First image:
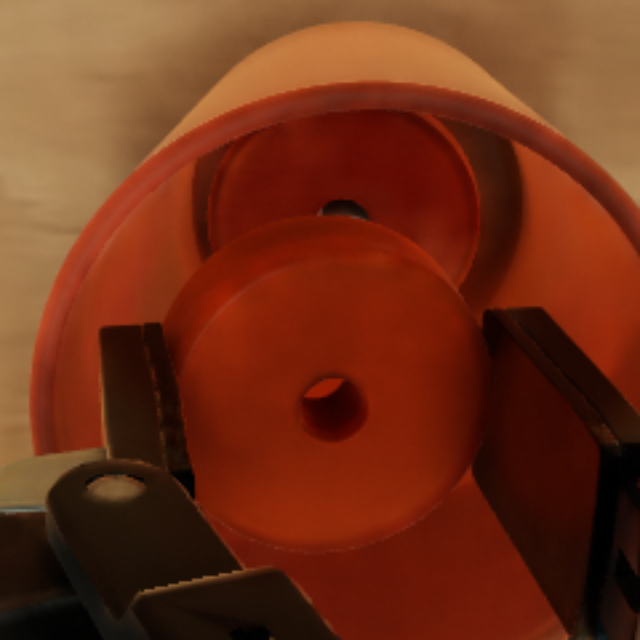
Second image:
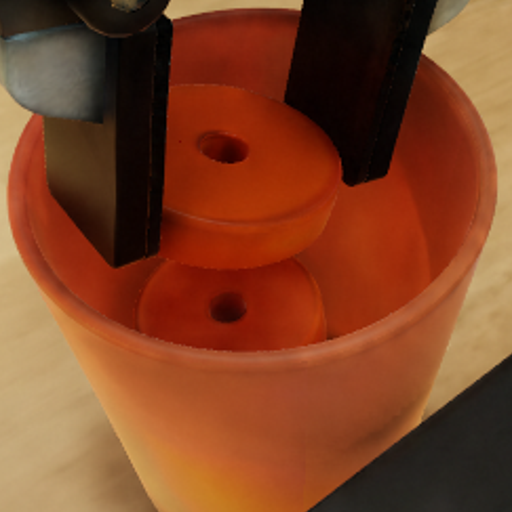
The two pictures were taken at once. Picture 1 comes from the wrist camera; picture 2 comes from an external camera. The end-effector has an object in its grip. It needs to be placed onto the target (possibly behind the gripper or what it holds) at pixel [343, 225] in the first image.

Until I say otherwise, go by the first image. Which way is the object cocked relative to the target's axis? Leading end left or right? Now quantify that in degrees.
Left, 12.2°

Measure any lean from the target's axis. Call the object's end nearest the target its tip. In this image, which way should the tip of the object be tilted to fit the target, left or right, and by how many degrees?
Right, 12.2 degrees

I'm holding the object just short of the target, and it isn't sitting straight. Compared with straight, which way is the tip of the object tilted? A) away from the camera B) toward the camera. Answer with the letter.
A

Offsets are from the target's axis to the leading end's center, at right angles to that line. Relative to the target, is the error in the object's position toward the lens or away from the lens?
Away from the lens

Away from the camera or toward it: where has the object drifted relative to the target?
Away from it
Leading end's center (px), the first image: [314, 369]
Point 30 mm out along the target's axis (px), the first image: [343, 311]
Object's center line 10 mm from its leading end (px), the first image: [332, 405]
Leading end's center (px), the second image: [214, 194]
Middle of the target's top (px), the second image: [227, 306]
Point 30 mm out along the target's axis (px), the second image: [218, 200]
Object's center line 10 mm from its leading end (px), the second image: [220, 144]
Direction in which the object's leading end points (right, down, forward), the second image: [-0.17, 0.73, 0.66]
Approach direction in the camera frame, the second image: [-0.01, 0.63, 0.78]
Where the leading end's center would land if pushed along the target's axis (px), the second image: [226, 327]
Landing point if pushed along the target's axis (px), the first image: [320, 254]

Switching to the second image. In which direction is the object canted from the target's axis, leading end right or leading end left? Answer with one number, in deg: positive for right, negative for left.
-9.8
